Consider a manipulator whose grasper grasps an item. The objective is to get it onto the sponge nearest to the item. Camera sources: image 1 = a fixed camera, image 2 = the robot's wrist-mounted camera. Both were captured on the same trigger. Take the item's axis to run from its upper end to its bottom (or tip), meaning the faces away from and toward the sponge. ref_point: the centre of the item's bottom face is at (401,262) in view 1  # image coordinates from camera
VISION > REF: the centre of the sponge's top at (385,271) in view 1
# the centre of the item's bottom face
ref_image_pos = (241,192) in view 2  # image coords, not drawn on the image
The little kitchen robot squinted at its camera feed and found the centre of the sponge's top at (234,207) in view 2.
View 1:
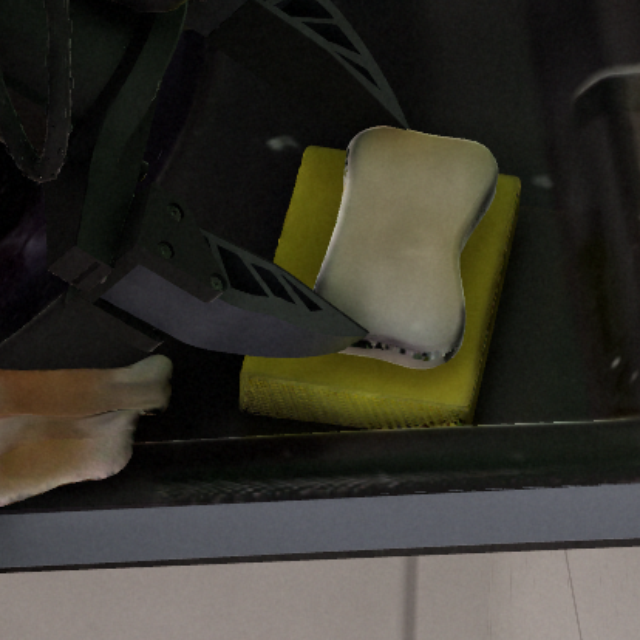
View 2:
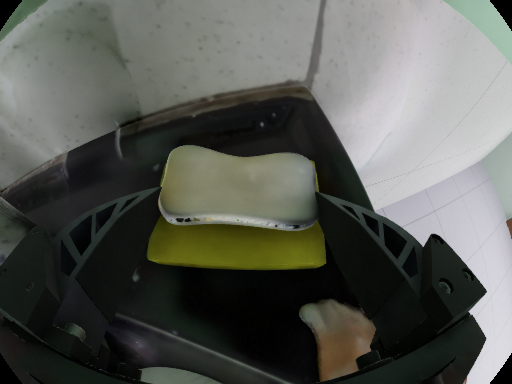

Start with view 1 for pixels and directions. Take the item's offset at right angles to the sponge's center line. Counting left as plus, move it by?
5.0 mm
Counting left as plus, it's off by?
-5.0 mm
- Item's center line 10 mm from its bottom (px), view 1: (403,241)
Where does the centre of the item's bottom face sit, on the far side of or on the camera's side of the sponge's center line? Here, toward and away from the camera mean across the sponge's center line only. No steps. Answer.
Camera's side
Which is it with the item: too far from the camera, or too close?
Too close to the camera, 5.2 mm.
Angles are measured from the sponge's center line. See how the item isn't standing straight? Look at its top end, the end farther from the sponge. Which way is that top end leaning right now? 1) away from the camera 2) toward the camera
2
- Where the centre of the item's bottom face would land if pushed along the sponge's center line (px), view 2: (242,198)
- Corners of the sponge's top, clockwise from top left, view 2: (163,159), (314,159), (327,265), (145,260)
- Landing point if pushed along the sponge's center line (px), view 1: (400,283)
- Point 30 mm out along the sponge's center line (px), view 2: (229,184)
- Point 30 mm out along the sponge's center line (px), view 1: (386,200)
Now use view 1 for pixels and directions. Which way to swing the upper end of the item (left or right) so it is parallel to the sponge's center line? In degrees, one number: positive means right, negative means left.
-3
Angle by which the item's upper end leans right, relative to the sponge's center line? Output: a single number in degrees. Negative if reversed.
3
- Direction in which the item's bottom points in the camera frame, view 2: [-0.11, 0.50, 0.86]
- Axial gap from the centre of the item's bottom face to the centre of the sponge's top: 8.9 mm
